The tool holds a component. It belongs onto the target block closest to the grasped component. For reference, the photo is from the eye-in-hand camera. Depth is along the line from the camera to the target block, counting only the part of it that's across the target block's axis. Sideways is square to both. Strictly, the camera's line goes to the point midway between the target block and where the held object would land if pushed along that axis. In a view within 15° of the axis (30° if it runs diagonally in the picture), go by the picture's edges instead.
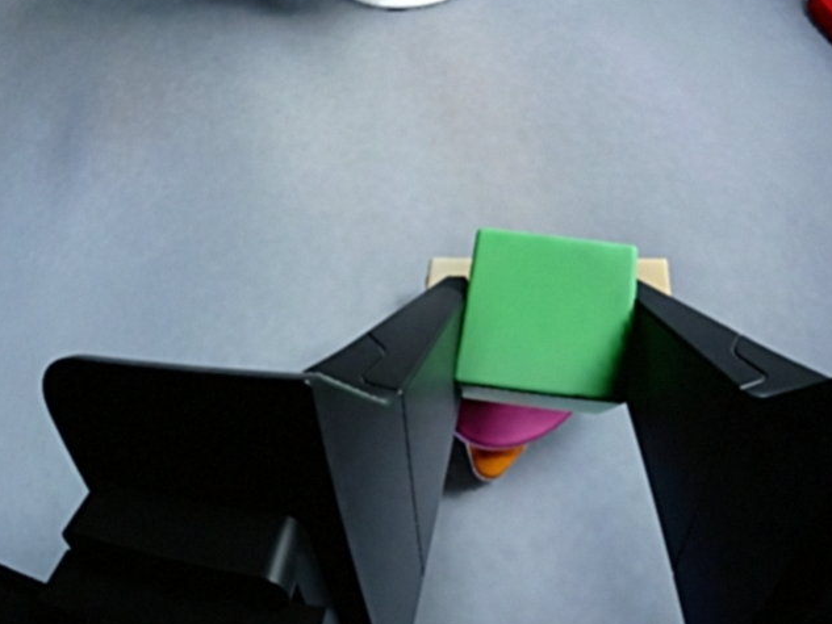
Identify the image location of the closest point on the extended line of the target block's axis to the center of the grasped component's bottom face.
(553, 294)
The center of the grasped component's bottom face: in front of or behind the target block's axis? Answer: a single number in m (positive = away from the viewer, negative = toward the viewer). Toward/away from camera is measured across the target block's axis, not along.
-0.0117
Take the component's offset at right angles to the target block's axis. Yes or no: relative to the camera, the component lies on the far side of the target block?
No
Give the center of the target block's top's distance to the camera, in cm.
12.8 cm
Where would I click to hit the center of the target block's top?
(551, 300)
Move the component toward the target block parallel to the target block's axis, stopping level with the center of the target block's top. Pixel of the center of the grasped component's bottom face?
(536, 347)
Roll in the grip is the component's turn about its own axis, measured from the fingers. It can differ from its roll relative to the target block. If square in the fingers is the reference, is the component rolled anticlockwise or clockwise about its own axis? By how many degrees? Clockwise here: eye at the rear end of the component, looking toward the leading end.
Clockwise, 7.4°
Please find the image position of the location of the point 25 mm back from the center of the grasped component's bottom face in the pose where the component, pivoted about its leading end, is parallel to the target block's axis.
(555, 295)
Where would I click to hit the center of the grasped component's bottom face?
(539, 342)
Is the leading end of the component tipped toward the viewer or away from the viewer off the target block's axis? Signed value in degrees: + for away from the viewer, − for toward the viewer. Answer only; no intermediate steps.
7.8
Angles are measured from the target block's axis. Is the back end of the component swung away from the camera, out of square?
No
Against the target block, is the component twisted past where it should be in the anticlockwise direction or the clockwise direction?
clockwise
